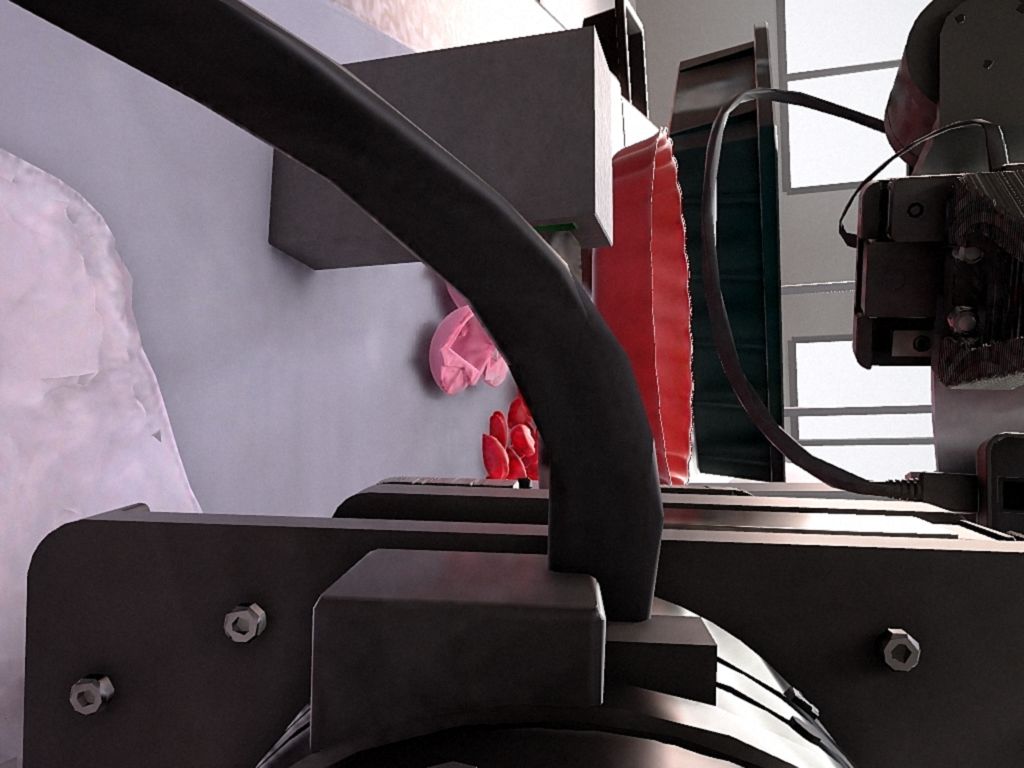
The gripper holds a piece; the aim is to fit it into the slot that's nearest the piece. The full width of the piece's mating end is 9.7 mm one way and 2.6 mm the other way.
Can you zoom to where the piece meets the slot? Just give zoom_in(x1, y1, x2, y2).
zoom_in(470, 170, 610, 310)
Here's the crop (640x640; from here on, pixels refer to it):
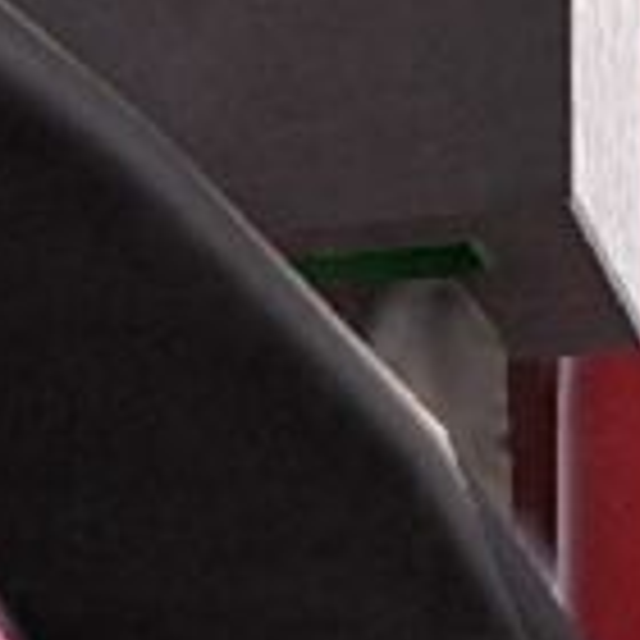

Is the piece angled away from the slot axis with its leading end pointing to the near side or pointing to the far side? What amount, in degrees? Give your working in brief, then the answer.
Leading end at [412, 282]
10 mm back along its center line: [414, 497]
If it were straight, that would be at [412, 491]
The difference has a component of 8.8 px to the far side
At about 6.17 px/mm, that's 8.8 / 6.17 = 1.4 mm
Its tail end leans asin(1.4 / 10) = 8° that way, so its leading end points to the near side
Answer: Near side, 8 deg

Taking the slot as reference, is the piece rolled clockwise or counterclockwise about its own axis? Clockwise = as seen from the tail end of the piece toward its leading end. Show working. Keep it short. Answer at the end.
Across its leading end, its midline runs from [345, 283] to [479, 281]
Matched to the slot, that would run from [347, 286] to [478, 278]
So it's rolled about 13° clockwise
Answer: Clockwise

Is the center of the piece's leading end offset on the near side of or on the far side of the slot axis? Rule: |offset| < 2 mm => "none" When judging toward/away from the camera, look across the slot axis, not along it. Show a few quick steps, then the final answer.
Leading end at [412, 282], slot at [364, 264]
Gap along the axis ≈ 0.3 mm
Pushed straight in, it lands at [412, 275]
Its miss has a component of 11.0 px to the far side
Scale that way ≈ 7.4 px/mm
Offset = 11.0 / 7.4 = 1.5 mm
Answer: none
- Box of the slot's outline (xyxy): [243, 242, 485, 286]
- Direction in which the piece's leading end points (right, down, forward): [-0.01, -1.00, 0.02]
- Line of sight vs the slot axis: 70 deg
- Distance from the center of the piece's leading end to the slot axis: 2.7 mm
